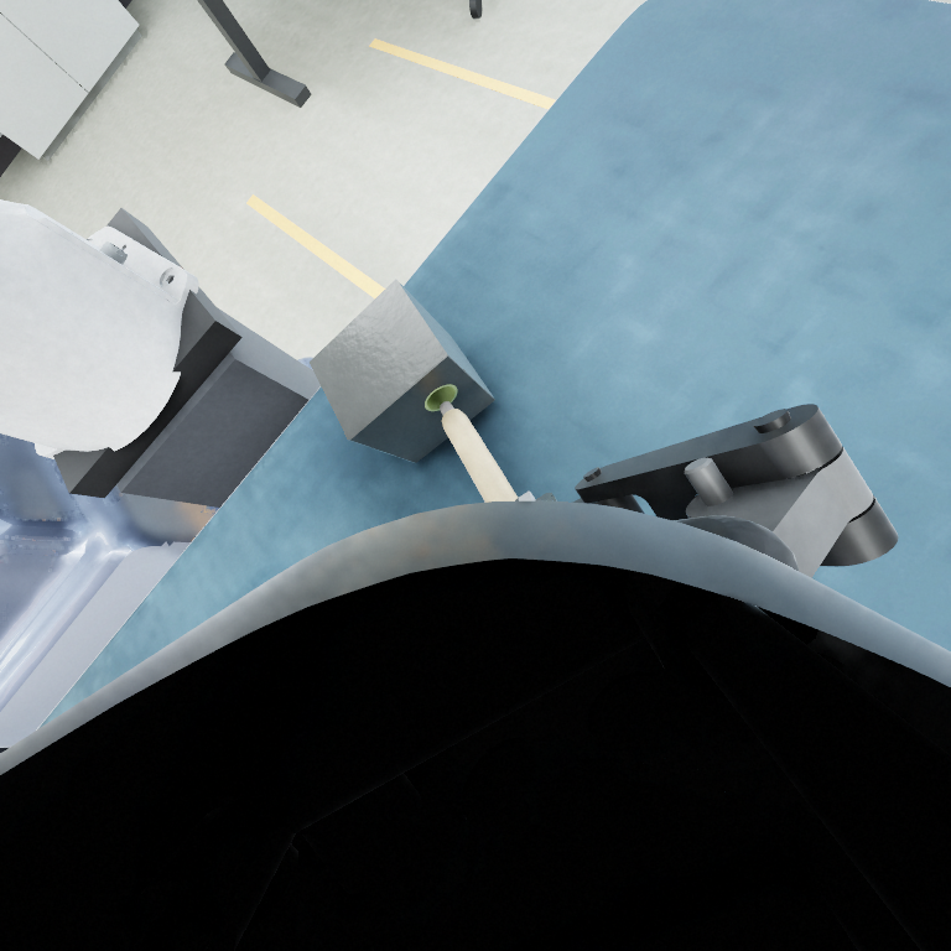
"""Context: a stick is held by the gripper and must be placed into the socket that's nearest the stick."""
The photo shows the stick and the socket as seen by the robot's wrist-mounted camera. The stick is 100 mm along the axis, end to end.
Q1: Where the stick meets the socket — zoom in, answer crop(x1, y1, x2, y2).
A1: crop(380, 380, 510, 510)
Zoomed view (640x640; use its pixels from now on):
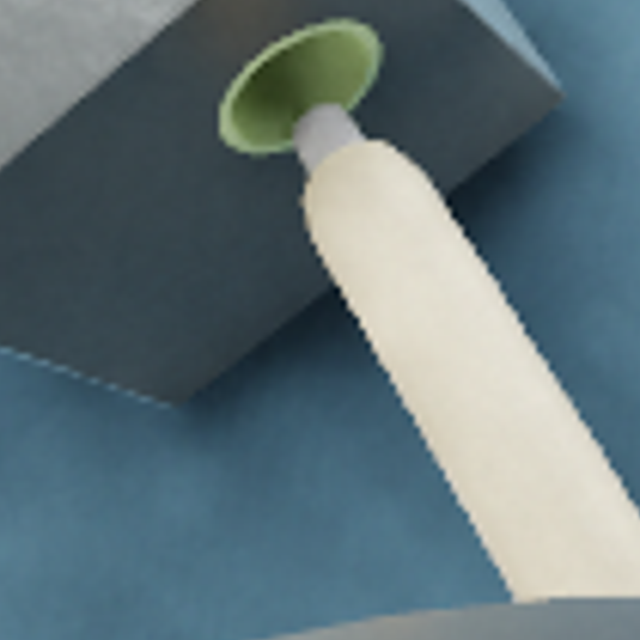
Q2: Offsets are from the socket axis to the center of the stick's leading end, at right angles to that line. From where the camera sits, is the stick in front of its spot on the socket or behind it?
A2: behind
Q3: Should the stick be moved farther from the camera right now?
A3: No
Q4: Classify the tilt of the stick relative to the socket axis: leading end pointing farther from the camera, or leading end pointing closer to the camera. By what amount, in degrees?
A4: 5° farther
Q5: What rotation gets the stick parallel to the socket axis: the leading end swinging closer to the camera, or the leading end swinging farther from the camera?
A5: Closer
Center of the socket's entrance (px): (301, 89)
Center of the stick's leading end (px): (315, 121)
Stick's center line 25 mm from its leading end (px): (429, 311)
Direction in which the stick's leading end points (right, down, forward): [-0.46, -0.78, 0.43]
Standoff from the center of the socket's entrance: 2.7 mm
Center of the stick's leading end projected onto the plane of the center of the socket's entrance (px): (302, 100)
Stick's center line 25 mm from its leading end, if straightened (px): (440, 317)
